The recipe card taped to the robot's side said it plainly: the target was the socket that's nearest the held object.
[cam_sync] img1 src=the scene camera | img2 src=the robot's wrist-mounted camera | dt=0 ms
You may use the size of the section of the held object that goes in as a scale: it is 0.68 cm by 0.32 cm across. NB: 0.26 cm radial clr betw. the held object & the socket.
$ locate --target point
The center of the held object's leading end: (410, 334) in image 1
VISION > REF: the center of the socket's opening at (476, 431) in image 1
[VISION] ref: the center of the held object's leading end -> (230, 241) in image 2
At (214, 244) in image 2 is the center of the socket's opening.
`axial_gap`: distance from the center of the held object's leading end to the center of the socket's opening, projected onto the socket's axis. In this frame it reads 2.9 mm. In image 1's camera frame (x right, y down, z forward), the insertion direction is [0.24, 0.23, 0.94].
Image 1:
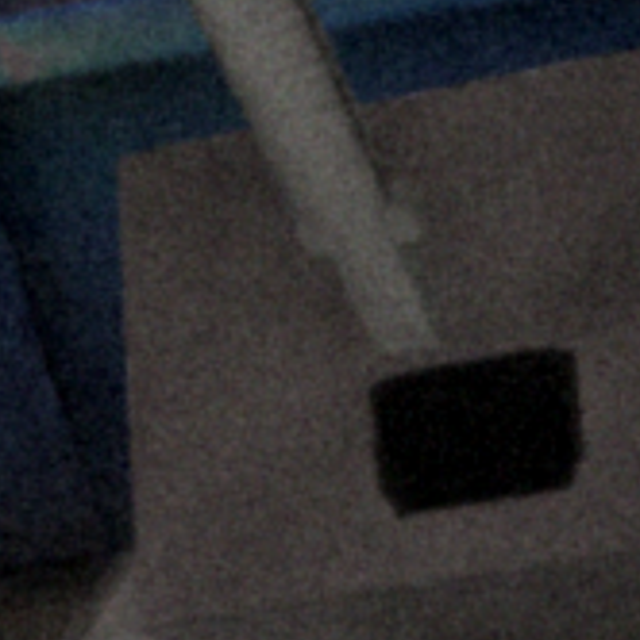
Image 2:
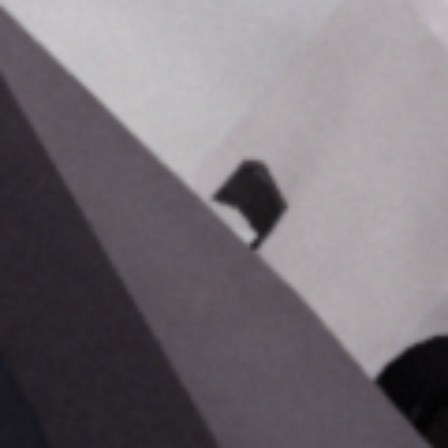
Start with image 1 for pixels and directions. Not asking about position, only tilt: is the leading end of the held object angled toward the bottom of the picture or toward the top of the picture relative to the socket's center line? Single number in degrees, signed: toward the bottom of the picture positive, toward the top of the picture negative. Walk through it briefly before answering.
Leading end at (410, 334)
20 mm back along its center line: (296, 87)
If it were straight, that would be at (283, 213)
The difference has a component of 139.1 px toward the top of the picture
At about 17.43 px/mm, that's 139.1 / 17.43 = 8.0 mm
Its rear end leans asin(8.0 / 20) = 24° that way, so its leading end points toward the bottom of the picture
Answer: 24
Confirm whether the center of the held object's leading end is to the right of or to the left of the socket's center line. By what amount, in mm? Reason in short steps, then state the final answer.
Leading end at (410, 334), socket at (476, 431)
Gap along the axis ≈ 2.9 mm
Pushed straight in, it lands at (426, 348)
Its miss has a component of 52.0 px to the left
Scale that way ≈ 15.55 px/mm
Offset = 52.0 / 15.55 = 3.3 mm
Answer: 3.3 mm left
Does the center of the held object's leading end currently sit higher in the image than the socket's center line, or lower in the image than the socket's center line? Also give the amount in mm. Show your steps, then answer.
Leading end at (410, 334), socket at (476, 431)
Gap along the axis ≈ 2.9 mm
Pushed straight in, it lands at (426, 348)
Its miss has a component of 86.2 px toward the top of the picture
Scale that way ≈ 15.48 px/mm
Offset = 86.2 / 15.48 = 5.6 mm
Answer: 5.6 mm higher
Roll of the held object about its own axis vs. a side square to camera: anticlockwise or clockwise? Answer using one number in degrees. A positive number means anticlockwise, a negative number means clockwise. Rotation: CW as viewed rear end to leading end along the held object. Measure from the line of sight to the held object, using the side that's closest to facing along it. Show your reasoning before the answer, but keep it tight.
Across its leading end, its midline runs from (381, 338) to (440, 329)
Square to the camera, that would run from (382, 347) to (439, 321)
So it's rolled about 23° clockwise
Answer: -23
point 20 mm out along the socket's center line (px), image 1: (360, 326)
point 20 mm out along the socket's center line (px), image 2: (3, 114)
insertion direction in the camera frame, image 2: [0.79, 0.49, 0.37]
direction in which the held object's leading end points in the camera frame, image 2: [0.68, 0.26, 0.69]
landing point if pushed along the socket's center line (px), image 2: (260, 260)
